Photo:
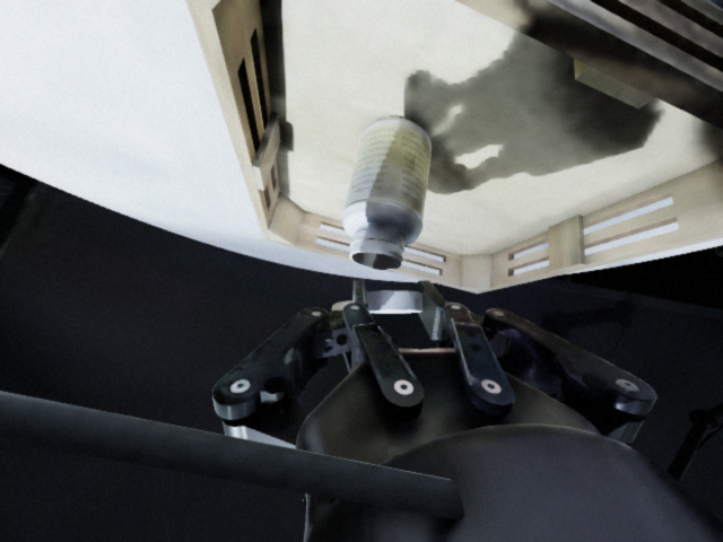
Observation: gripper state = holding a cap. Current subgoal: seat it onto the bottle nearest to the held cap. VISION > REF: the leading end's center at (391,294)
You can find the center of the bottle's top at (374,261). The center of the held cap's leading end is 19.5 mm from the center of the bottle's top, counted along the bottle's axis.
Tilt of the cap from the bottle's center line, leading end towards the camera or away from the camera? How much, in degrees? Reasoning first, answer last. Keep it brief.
If it were straight, the cap would be seen about 78° from end-on
It's seen about 83° from end-on
Its tail end leans 83 - 78 = 5° away from the camera, so its leading end points towards the camera
=> towards, 5°
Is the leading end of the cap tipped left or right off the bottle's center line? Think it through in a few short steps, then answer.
Leading end at (391,294)
10 mm back along its center line: (391,309)
If it were straight, that would be at (389,309)
The difference has a component of 2.7 px right
At about 1.57 px/mm, that's 2.7 / 1.57 = 1.7 mm
Its tail end leans asin(1.7 / 10) = 10° that way, so its leading end points left
=> left
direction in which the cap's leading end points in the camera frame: [0.00, -0.98, 0.20]
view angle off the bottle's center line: 71°
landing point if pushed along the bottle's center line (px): (395,266)
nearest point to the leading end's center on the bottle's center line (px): (369,289)
